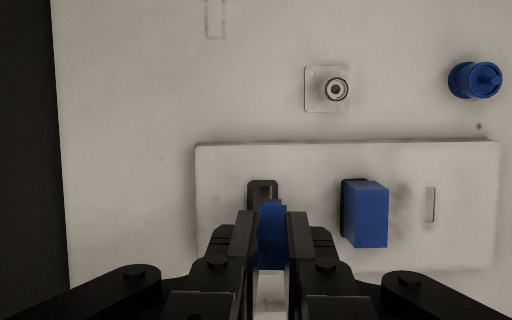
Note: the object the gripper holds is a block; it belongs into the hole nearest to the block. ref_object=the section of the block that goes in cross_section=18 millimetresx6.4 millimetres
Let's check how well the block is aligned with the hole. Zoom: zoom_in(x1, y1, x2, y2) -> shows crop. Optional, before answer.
zoom_in(230, 180, 350, 300)
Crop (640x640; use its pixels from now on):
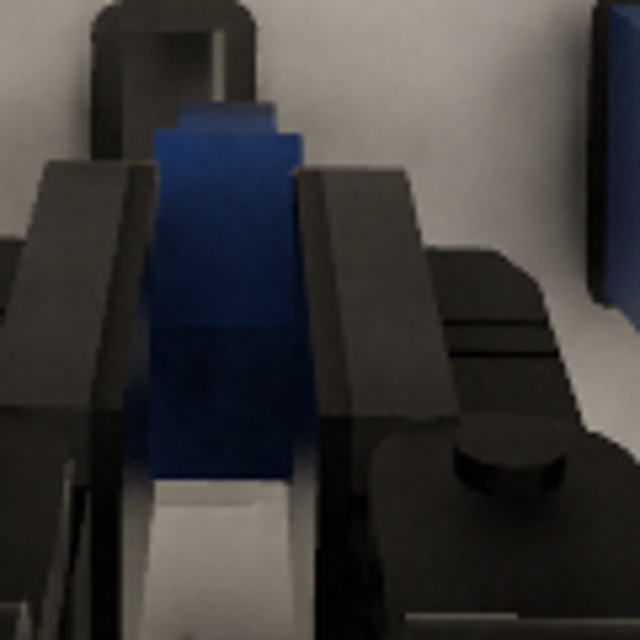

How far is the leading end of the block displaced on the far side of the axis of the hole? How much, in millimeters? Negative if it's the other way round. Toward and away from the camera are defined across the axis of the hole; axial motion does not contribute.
2.6

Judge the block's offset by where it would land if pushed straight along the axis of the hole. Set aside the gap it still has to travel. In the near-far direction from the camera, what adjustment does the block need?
Move it nearer the camera.

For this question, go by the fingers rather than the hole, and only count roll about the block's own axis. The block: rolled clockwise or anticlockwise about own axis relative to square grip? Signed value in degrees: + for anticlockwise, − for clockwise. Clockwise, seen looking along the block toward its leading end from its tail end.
0

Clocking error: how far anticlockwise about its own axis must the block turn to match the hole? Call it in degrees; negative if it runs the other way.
1

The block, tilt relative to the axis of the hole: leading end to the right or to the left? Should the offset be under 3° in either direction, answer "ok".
right

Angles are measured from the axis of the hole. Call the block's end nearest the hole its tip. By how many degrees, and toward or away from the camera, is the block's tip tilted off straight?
4 degrees, toward the camera.

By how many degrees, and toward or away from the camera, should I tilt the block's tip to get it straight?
4 degrees, away from the camera.
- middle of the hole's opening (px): (174, 164)
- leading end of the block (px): (225, 227)
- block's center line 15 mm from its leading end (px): (223, 319)
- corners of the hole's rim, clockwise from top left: (120, 31), (227, 29), (227, 295), (122, 298)
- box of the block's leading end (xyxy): [176, 99, 275, 352]
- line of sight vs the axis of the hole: 15°
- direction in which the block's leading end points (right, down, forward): [0.04, -0.25, 0.97]
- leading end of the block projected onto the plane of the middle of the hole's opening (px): (211, 190)
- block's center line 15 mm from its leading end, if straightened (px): (249, 295)
